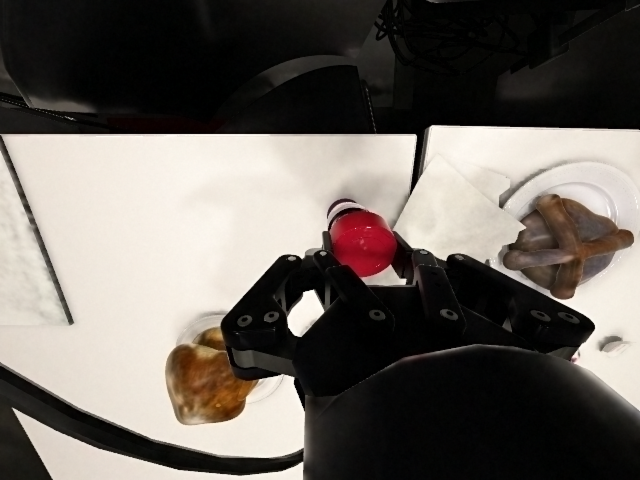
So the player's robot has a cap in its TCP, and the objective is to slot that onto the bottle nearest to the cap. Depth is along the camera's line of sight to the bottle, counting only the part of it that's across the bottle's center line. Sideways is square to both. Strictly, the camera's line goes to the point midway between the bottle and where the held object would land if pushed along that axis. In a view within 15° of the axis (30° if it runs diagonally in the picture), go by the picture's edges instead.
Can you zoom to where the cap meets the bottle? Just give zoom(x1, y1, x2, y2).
zoom(290, 210, 390, 310)
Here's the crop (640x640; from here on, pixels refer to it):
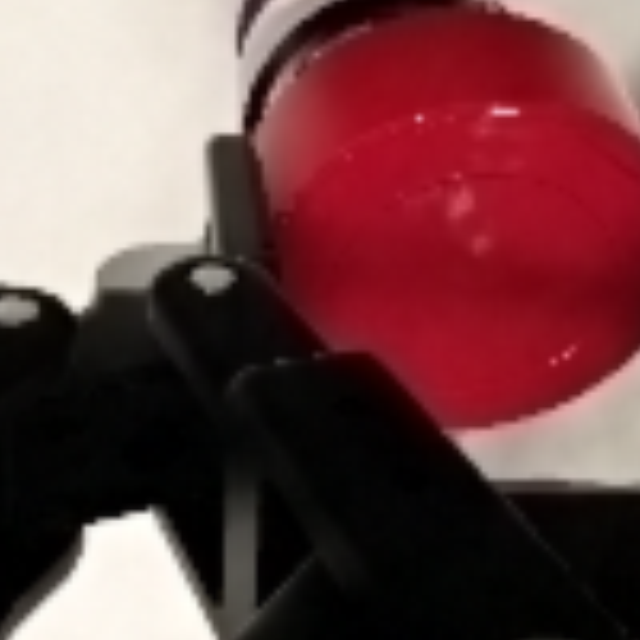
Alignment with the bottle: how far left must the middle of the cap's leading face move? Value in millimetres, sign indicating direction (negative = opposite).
2.3
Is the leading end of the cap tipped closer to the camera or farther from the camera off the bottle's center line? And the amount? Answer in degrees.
closer, 20°
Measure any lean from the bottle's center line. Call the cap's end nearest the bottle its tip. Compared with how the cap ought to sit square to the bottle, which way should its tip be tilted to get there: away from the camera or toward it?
Away from the camera
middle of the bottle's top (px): (411, 165)
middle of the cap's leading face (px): (438, 180)
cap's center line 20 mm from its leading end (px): (470, 285)
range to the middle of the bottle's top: 18.8 cm
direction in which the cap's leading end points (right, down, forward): [-0.03, -0.60, 0.80]
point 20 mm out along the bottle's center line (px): (431, 206)
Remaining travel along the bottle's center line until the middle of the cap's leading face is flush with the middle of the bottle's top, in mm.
Unclear at this size: about 9 to 29 mm. A closer look would help.
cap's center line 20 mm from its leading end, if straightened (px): (464, 228)
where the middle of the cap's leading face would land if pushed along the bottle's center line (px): (419, 146)
